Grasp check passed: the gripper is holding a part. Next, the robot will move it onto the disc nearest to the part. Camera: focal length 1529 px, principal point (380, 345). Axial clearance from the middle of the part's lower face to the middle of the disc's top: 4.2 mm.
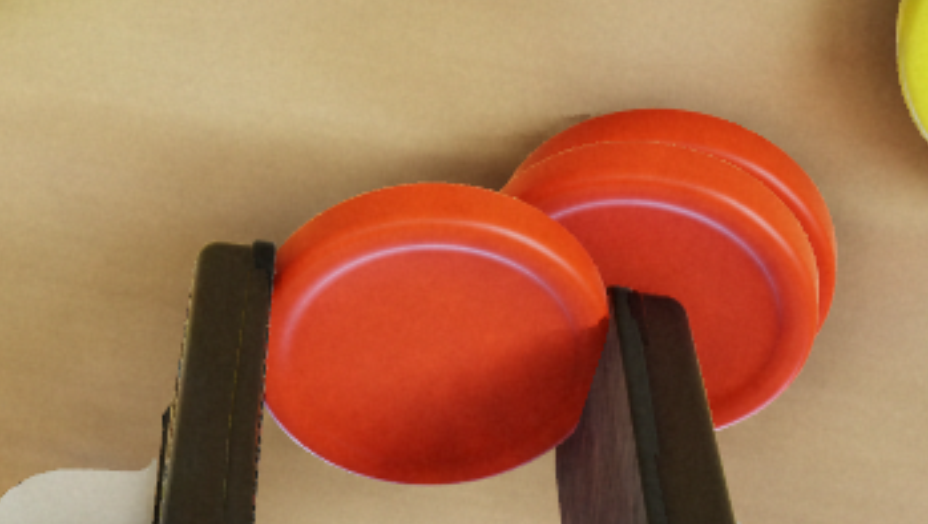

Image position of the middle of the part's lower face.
(429, 322)

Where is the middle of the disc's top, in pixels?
(633, 319)

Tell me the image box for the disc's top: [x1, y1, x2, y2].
[459, 175, 817, 444]

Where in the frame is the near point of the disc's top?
(675, 178)

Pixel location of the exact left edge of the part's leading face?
(252, 306)

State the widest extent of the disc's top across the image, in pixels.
360 px

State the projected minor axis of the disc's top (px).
267 px

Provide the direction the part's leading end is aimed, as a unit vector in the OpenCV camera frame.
[0.01, -0.66, 0.75]

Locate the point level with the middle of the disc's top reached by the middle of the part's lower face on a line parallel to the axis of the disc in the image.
(439, 292)

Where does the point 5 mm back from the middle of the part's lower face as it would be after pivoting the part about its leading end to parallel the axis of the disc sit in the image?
(418, 360)

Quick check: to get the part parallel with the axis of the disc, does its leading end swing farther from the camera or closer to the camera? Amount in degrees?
closer, 3 deg

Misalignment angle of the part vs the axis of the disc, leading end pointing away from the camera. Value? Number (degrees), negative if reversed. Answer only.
3

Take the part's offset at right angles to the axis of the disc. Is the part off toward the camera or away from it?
away

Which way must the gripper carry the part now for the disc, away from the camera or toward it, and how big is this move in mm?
Toward the camera, 2.2 mm.

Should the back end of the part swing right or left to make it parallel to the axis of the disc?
left

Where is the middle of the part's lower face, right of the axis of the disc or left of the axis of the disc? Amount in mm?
left, 17.6 mm

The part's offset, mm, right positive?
-17.6 mm
